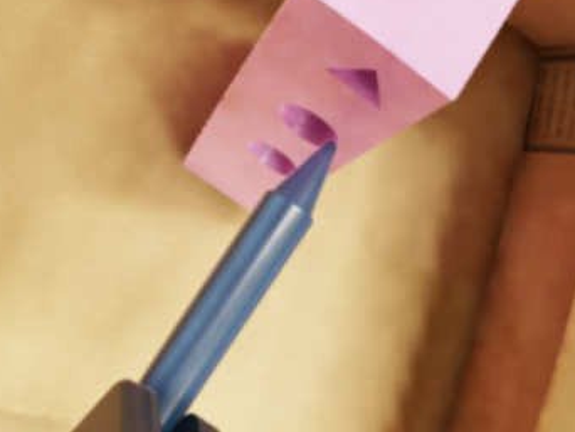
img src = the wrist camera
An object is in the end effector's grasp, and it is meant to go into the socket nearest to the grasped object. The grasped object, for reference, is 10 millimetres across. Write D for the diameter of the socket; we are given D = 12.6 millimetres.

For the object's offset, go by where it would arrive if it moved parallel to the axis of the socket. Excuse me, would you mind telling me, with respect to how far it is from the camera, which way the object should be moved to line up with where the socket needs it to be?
Farther from the camera
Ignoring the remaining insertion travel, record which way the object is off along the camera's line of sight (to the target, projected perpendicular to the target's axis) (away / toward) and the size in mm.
Toward, 6.0 mm
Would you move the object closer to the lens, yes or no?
No
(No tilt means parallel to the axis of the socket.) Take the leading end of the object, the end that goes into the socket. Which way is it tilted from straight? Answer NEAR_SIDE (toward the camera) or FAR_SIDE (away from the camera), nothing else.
NEAR_SIDE
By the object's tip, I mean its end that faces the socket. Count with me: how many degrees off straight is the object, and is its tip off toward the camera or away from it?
6 degrees, toward the camera.
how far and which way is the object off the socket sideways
5.0 mm right
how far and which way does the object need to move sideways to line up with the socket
5.0 mm left
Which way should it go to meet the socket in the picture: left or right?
Left
